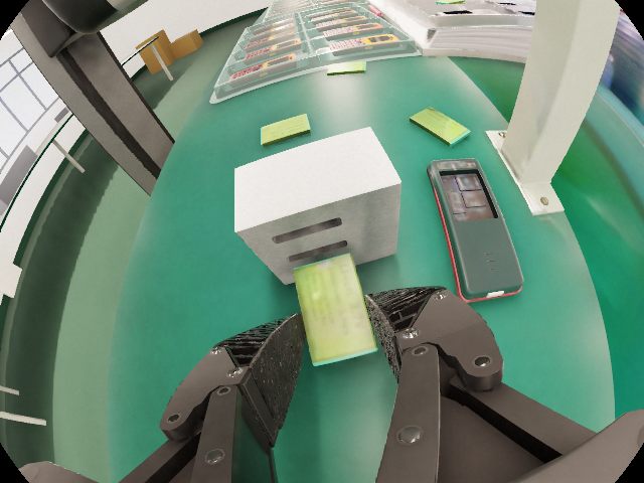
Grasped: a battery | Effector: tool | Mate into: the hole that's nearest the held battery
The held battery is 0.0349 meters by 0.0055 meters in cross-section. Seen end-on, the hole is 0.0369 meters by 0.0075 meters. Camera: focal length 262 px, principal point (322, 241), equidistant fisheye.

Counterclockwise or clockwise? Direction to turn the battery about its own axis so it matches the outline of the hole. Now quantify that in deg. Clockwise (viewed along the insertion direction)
0°
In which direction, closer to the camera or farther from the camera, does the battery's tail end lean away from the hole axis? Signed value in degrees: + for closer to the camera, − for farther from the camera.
-5
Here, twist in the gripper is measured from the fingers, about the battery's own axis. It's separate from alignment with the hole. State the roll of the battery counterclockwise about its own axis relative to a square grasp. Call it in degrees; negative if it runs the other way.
0
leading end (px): (322, 261)
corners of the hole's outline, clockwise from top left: (285, 257), (346, 239), (347, 245), (289, 262)
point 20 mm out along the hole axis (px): (323, 282)
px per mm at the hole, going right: 1.7
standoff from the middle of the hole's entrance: 7.3 mm
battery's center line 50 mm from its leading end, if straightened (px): (342, 347)
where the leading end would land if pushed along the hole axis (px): (319, 250)
